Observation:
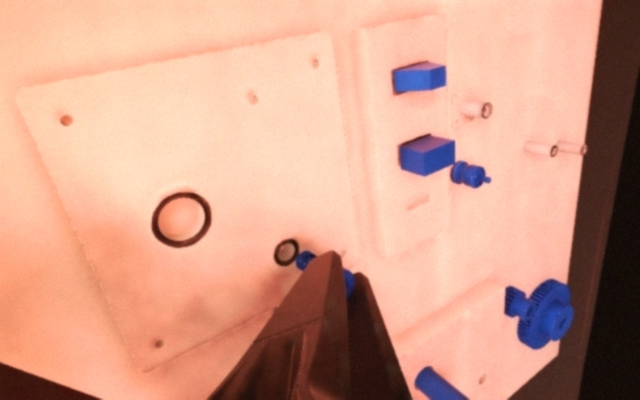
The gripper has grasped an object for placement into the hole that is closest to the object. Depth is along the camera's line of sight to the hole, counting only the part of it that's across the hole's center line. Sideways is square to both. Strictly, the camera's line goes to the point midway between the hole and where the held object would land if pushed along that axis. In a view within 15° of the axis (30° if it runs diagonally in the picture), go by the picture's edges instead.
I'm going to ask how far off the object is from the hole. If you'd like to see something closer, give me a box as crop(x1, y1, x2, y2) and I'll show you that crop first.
crop(240, 200, 340, 300)
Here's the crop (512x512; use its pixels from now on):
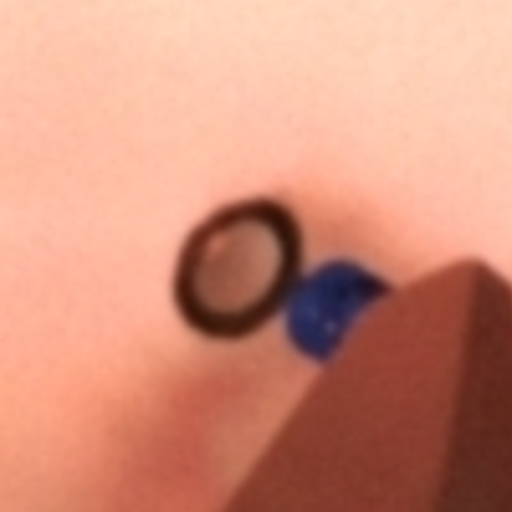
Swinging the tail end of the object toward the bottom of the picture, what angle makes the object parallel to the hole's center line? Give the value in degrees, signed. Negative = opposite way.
1
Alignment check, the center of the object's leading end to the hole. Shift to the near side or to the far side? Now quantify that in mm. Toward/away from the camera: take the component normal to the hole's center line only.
far side, 5.0 mm
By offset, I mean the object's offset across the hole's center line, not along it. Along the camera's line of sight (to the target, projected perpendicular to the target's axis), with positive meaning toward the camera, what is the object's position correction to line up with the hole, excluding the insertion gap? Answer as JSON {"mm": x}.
{"mm": -5.0}
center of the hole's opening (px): x=239, y=268
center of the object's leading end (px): x=329, y=306
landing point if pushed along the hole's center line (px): x=219, y=219
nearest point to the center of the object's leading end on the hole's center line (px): x=349, y=359
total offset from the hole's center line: 5.5 mm
